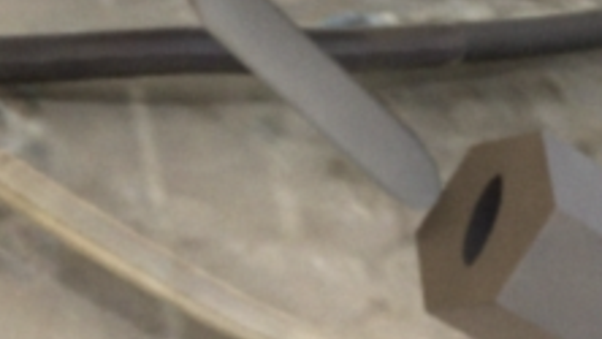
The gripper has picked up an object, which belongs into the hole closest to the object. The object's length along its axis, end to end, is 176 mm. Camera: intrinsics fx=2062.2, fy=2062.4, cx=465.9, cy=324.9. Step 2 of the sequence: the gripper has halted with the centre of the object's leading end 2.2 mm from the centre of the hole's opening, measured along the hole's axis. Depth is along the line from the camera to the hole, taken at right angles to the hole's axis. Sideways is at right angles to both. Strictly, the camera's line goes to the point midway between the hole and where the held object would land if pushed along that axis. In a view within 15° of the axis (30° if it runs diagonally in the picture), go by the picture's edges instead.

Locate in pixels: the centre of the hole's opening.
(482, 220)

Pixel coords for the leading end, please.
(437, 196)

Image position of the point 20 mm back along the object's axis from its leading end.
(289, 61)

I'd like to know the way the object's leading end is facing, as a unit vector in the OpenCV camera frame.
[0.59, 0.51, 0.62]

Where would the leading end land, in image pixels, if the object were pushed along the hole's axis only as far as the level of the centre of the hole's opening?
(455, 207)

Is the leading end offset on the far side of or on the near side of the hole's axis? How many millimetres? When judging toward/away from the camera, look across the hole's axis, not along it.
Far side, 4.7 mm

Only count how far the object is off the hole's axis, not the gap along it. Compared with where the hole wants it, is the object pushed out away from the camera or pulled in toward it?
Pushed out

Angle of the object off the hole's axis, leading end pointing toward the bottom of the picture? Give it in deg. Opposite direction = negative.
+9

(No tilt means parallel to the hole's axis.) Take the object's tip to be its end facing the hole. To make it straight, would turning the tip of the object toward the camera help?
Yes

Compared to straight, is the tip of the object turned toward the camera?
No
